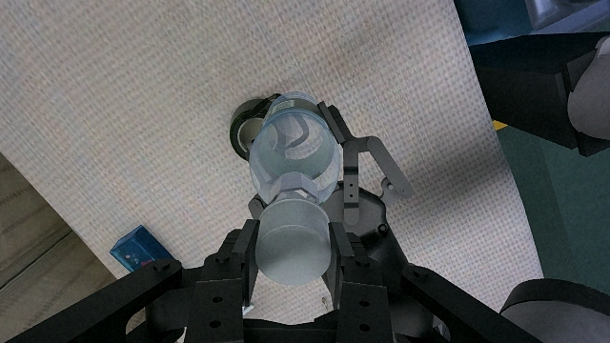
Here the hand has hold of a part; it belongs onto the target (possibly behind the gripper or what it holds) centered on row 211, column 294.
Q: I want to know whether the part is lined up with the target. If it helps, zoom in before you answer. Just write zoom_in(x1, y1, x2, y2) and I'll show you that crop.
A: zoom_in(220, 150, 330, 260)
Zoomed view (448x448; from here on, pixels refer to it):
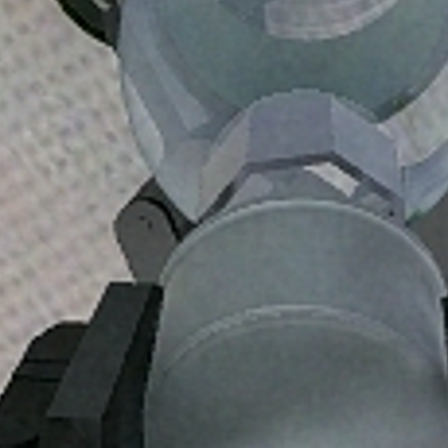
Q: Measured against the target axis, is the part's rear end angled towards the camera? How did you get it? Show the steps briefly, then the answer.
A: If it were straight, the part would be seen about 31° from end-on
It's seen about 36° from end-on
Its rear end leans 36 - 31 = 5° away from the camera, so its leading end points towards the camera
Final answer: no
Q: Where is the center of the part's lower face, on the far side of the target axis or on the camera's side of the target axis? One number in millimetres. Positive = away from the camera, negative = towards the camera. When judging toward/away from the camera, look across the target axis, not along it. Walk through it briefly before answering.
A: Leading end at [302, 315], target at [304, 252]
Gap along the axis ≈ 7.2 mm
Pushed straight on, it lands at [303, 284]
Its miss has a component of 32.3 px away from the camera
Scale that way ≈ 7.25 px/mm
Offset = 32.3 / 7.25 = 4.5 mm
Final answer: 4.5
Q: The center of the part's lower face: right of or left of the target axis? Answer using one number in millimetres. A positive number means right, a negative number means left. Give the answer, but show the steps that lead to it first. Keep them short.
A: Leading end at [302, 315], target at [304, 252]
Gap along the axis ≈ 7.2 mm
Pushed straight on, it lands at [303, 284]
Its miss has a component of 1.1 px left
Scale that way ≈ 8.31 px/mm
Offset = 1.1 / 8.31 = 0.1 mm
Final answer: -0.1
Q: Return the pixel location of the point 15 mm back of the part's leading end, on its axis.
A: [299, 399]
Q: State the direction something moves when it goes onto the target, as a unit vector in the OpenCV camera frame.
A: [-0.02, -0.36, 0.93]
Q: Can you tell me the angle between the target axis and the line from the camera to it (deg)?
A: 28
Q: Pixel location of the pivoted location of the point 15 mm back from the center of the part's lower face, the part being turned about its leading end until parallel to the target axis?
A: [301, 389]
